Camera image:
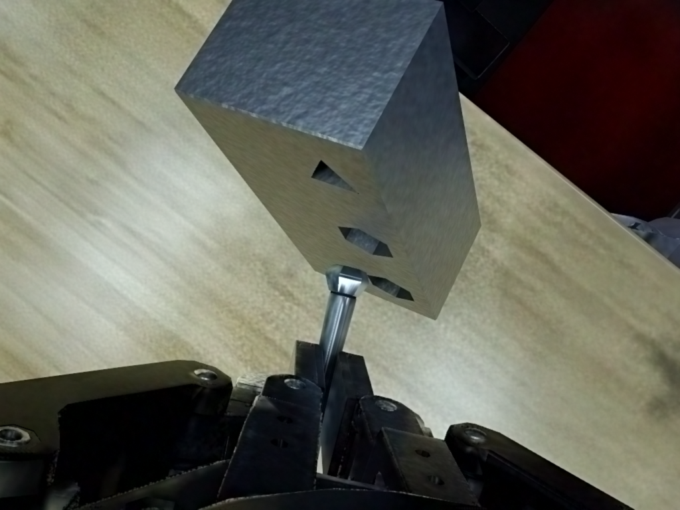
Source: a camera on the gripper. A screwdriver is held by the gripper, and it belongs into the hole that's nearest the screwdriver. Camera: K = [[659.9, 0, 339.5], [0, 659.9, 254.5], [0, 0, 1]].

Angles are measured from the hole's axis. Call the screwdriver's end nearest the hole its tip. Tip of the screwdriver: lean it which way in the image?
Right

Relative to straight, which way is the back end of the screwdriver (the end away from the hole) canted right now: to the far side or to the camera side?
Far side

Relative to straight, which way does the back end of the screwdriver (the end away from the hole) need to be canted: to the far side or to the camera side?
Camera side

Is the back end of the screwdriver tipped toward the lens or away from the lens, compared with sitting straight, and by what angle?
Away from the lens, 10°

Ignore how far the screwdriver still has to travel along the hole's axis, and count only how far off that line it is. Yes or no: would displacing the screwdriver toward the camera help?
Yes
